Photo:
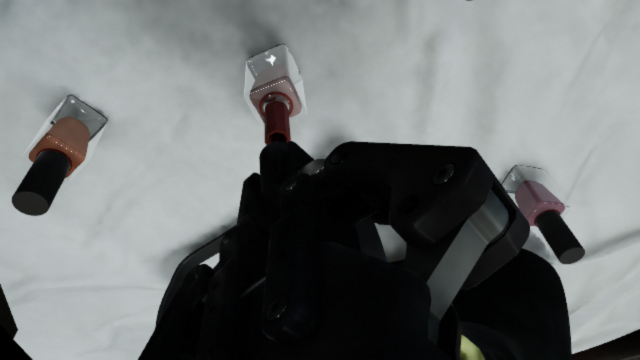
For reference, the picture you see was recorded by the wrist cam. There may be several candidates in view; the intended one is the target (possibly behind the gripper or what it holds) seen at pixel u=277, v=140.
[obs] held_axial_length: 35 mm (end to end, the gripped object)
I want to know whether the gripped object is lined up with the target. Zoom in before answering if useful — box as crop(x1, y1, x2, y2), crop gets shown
crop(220, 100, 320, 200)
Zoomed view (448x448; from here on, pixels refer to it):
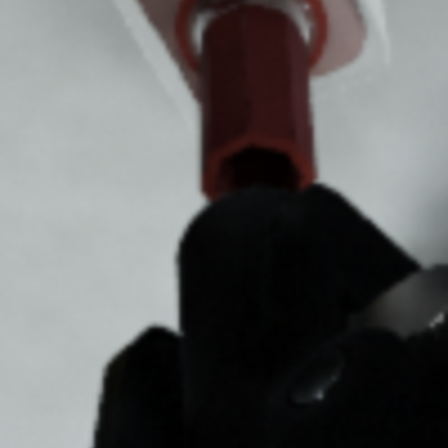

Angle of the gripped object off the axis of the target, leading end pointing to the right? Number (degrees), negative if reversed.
-2

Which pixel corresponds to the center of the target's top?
(258, 182)

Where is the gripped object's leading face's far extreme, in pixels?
(263, 331)

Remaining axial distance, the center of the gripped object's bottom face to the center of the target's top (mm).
17.6 mm

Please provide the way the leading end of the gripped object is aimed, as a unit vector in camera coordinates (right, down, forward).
[-0.14, -0.52, 0.84]

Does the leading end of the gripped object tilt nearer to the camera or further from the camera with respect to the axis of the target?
further

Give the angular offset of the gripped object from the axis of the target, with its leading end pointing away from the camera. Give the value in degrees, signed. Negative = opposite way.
8

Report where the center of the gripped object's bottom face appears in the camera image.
(259, 260)

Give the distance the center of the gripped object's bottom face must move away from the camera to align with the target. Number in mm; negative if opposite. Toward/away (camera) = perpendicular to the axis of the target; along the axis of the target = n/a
2.7

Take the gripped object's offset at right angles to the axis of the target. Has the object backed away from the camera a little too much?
No

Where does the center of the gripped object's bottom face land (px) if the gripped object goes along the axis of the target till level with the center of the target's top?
(255, 161)
